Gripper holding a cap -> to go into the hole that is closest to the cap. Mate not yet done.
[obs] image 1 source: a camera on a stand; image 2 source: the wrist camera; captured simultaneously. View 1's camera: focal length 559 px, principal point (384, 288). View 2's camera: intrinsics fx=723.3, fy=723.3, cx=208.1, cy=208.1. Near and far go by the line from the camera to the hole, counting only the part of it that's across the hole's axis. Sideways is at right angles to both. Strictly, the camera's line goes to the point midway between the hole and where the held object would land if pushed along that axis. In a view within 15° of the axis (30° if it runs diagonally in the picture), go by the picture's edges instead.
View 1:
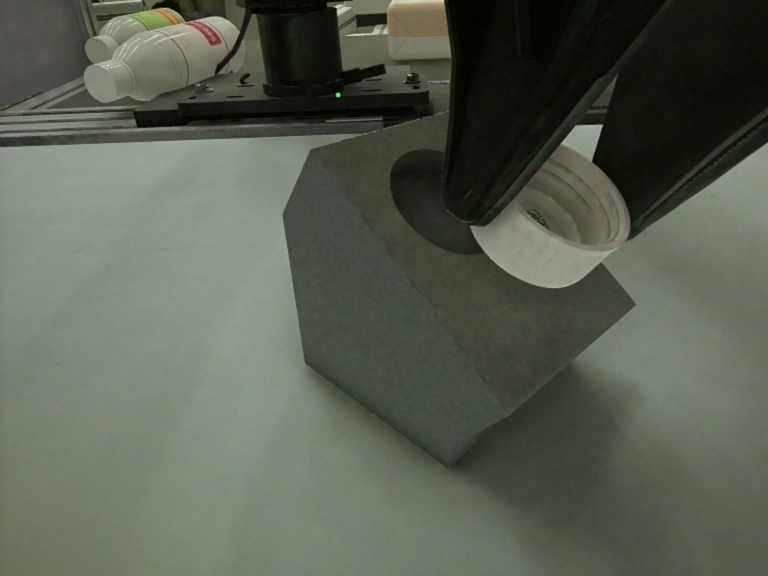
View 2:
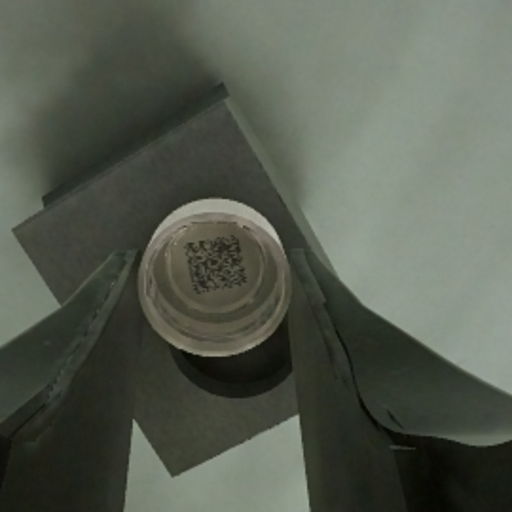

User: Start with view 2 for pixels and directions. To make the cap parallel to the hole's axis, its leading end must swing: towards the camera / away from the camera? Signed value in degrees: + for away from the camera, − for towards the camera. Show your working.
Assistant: If it were straight, the cap would be seen about 16° from end-on
It's seen about 20° from end-on
Its back end leans 20 - 16 = 4° away from the camera, so its leading end points towards the camera
Final answer: 4
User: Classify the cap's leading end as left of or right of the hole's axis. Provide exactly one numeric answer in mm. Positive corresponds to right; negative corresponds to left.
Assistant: -7.4
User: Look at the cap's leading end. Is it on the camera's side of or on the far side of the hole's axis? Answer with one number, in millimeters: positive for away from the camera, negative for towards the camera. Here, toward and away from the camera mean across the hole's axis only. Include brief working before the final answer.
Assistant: View 2: leading end at (215, 262), hole at (235, 334)
View 1: leading end at (526, 234), hole at (449, 199)
Let g be the gap along the axis, d the offset away from view 2's camera, and s the offset to the right in view 2
s ≈ -7.4 mm
In view 2 it looks -14.5 mm out along the axis: 0.36 g + 0.93 d + 0.05 s = -14.5
In view 1 it looks 4.4 mm out along the axis: 0.77 g + 0.56 d - 0.32 s = 4.4
Solving: g = 19.1 mm, d = -22.6 mm
Final answer: -22.6
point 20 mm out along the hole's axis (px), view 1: (491, 146)
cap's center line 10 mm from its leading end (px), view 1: (552, 203)
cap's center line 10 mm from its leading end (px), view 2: (214, 279)
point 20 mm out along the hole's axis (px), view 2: (230, 367)
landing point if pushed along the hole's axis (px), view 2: (221, 241)
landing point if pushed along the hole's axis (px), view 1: (479, 278)
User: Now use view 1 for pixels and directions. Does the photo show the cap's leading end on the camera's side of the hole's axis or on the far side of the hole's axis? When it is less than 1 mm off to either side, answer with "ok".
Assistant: camera's side
